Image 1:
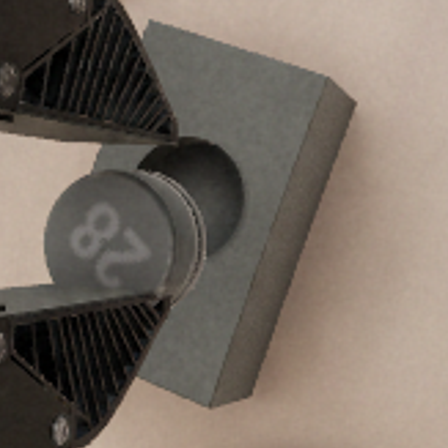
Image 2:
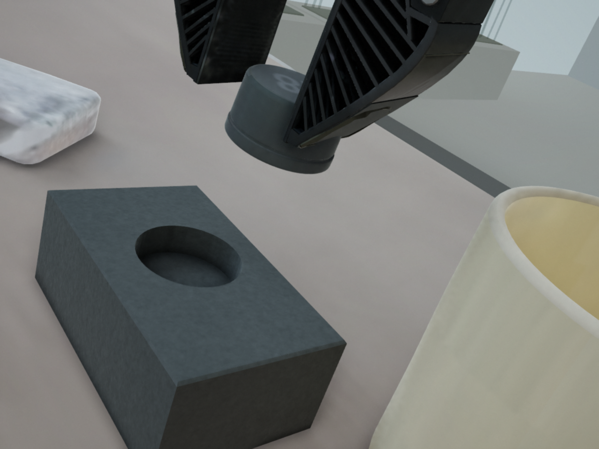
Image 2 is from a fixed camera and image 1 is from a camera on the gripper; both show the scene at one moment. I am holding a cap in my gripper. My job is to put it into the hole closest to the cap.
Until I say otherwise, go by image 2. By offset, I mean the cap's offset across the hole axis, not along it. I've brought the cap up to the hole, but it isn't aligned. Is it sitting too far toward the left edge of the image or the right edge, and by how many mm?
The right edge, 15 mm
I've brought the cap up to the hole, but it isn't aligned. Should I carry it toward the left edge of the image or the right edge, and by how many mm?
The left edge, 15 mm
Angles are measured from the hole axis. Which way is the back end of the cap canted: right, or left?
It's canted right.
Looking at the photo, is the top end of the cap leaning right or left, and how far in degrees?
Right, 4°
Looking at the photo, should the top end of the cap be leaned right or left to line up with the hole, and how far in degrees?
Left, 4°
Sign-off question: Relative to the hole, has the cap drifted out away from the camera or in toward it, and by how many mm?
In toward the camera, 1 mm
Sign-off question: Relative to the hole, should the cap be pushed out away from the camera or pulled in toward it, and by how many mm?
Out away from the camera, 1 mm
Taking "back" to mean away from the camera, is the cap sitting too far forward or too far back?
too far forward
